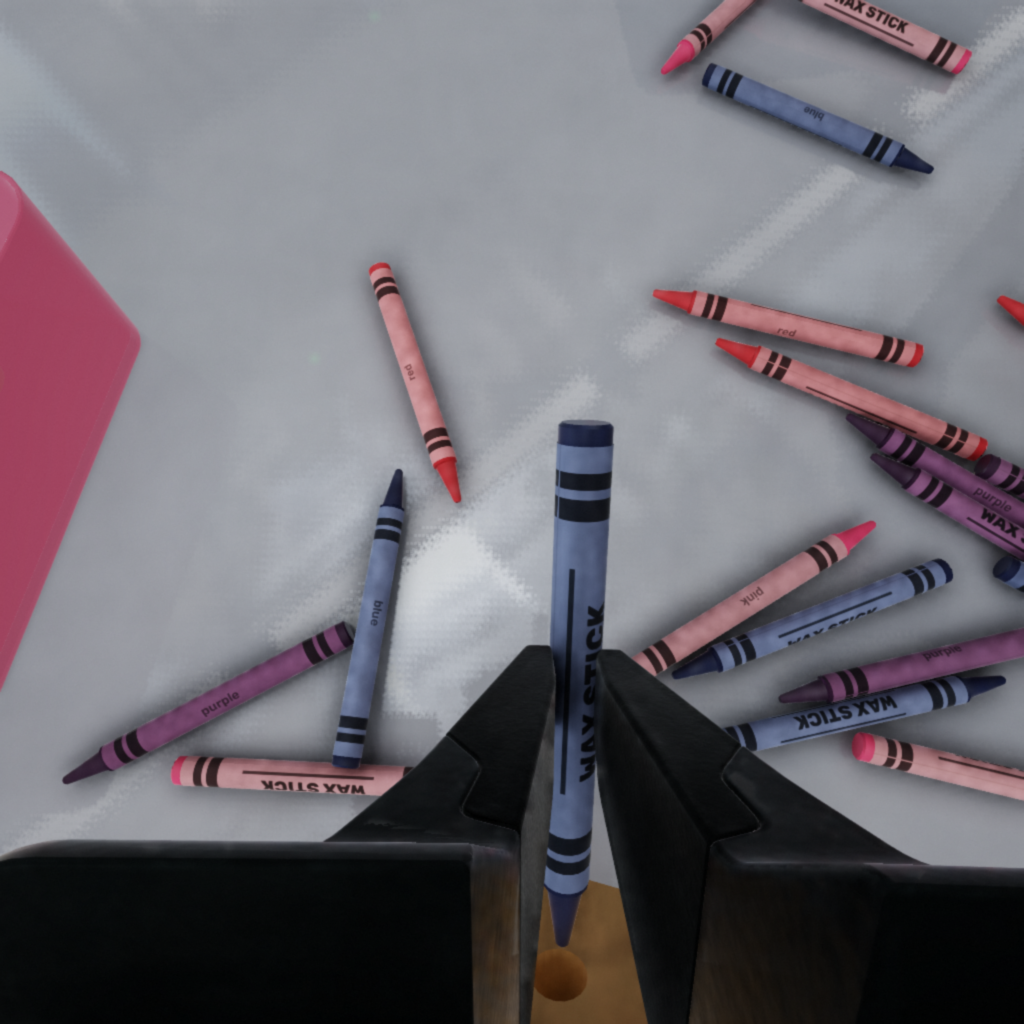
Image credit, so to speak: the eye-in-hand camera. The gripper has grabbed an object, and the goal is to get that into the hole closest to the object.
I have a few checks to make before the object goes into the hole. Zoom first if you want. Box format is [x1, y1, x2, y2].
[390, 754, 660, 1024]
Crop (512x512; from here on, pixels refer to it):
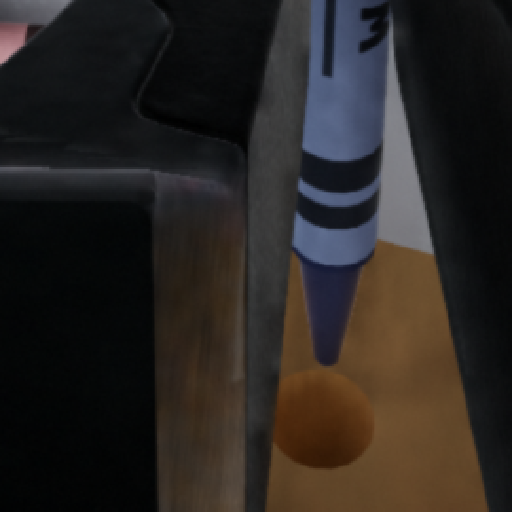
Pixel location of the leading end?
(326, 358)
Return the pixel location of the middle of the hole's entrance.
(320, 417)
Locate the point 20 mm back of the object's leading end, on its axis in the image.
(334, 179)
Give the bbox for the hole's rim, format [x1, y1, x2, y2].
[265, 369, 374, 469]
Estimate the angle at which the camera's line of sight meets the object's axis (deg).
43
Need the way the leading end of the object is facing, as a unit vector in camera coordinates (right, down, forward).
[-0.02, 0.97, 0.25]
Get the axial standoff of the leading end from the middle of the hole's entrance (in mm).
4.3
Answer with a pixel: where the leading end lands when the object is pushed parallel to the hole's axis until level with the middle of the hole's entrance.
(325, 394)
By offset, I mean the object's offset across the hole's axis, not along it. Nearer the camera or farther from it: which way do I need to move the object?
Nearer the camera.
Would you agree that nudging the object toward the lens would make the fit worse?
No
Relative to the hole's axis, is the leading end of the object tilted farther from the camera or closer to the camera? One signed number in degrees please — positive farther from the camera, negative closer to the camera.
0
